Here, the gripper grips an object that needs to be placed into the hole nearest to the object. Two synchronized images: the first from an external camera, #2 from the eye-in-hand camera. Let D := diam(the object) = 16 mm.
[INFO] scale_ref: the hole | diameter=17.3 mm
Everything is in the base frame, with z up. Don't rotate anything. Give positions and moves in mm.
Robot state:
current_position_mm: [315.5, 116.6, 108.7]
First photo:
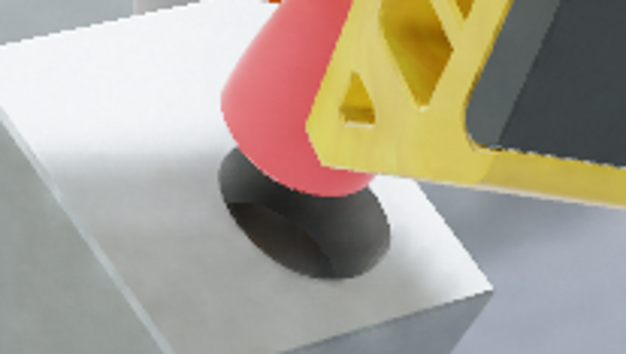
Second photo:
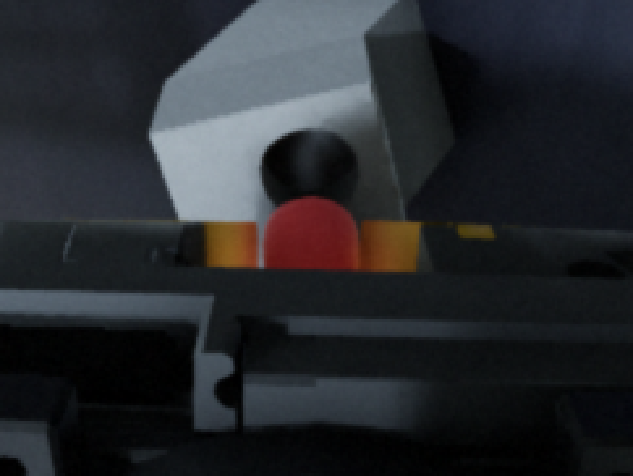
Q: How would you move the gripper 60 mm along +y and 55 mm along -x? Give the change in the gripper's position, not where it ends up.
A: [-55.0, 60.0, 0.0]
